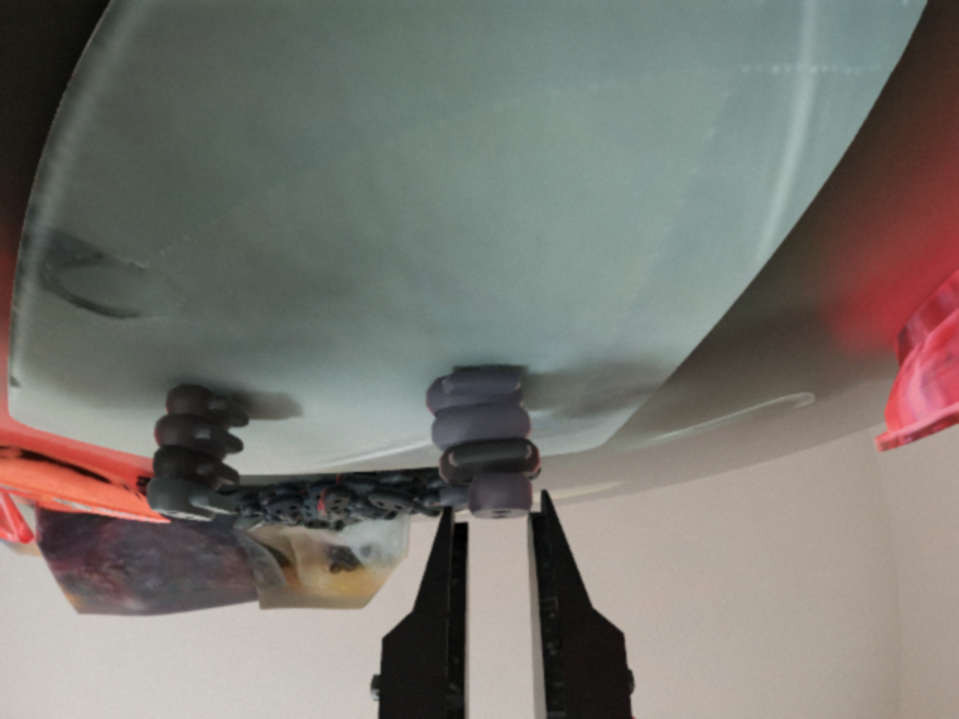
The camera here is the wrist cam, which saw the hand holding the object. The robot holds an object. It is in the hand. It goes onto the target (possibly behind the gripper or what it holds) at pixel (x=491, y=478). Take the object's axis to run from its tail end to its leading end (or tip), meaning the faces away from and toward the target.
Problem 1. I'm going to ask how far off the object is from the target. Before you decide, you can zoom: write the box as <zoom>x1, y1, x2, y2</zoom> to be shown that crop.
<zoom>380, 380, 610, 610</zoom>
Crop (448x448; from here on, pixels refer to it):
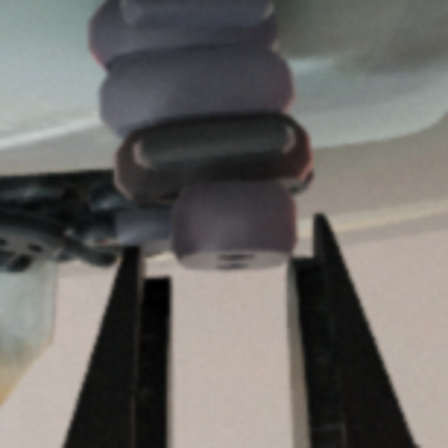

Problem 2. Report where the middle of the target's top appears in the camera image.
[217, 192]

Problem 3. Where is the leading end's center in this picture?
[232, 198]

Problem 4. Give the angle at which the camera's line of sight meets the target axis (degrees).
81 degrees

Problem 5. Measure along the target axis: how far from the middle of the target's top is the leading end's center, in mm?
0.9 mm

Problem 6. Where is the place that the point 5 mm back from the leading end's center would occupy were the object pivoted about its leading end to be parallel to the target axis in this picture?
[237, 242]

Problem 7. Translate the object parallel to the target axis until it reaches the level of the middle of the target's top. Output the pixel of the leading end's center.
[231, 190]

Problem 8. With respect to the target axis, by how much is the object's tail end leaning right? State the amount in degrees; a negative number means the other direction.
-5

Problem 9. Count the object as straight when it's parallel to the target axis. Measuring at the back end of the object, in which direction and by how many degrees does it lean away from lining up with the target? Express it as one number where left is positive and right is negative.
+5°

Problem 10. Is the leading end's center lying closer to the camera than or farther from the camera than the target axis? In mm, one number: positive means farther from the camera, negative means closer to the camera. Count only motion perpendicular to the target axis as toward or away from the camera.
0.0

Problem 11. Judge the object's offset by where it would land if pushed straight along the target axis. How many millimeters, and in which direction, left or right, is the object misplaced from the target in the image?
1.6 mm, right

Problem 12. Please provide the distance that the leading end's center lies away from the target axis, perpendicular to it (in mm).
1.6 mm
